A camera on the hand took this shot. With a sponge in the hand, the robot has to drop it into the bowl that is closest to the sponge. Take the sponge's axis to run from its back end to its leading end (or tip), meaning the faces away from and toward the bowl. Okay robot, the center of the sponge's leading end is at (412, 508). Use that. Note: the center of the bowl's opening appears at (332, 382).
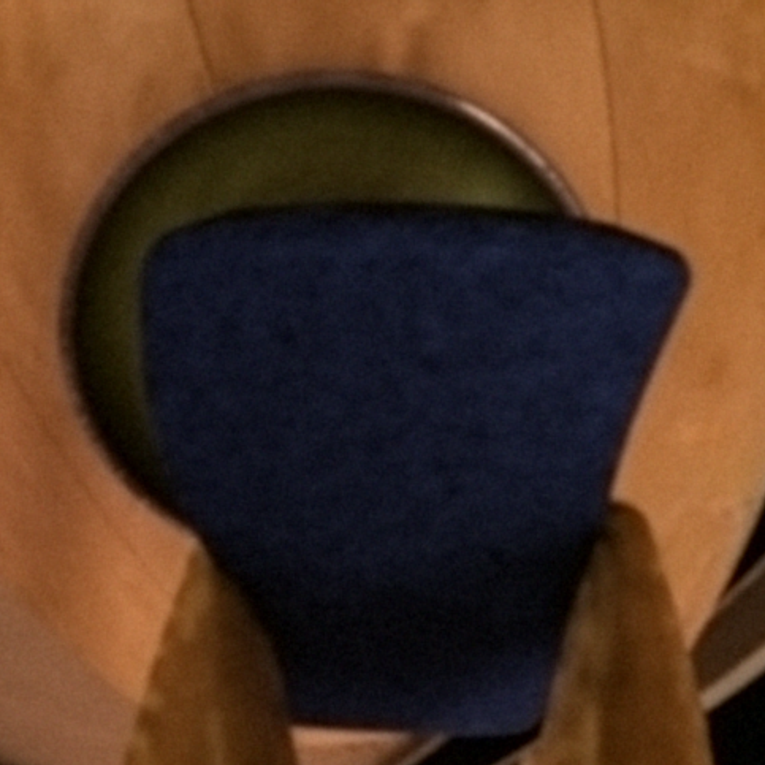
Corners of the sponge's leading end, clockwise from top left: (167, 226), (630, 204), (540, 661), (293, 665)
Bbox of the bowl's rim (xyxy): [65, 80, 607, 569]
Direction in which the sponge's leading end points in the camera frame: [0.04, -0.63, 0.77]
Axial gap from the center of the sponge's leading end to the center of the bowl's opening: 82.5 mm
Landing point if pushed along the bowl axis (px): (386, 338)
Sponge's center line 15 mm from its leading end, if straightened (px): (420, 566)
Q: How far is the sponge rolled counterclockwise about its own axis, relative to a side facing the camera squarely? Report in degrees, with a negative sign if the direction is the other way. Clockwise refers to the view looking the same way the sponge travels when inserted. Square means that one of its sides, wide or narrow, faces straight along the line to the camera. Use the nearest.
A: 1
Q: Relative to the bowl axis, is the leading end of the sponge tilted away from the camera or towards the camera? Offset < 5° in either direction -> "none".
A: none
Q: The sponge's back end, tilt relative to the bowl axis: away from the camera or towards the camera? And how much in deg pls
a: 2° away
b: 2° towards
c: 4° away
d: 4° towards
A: d
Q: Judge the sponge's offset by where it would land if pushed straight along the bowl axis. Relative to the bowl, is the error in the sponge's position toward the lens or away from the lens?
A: Toward the lens
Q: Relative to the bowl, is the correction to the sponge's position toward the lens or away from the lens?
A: Away from the lens
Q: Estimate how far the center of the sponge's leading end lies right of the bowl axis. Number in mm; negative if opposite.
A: 18.7
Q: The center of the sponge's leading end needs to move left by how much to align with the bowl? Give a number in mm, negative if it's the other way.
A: 18.7
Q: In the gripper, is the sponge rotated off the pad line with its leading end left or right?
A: Left
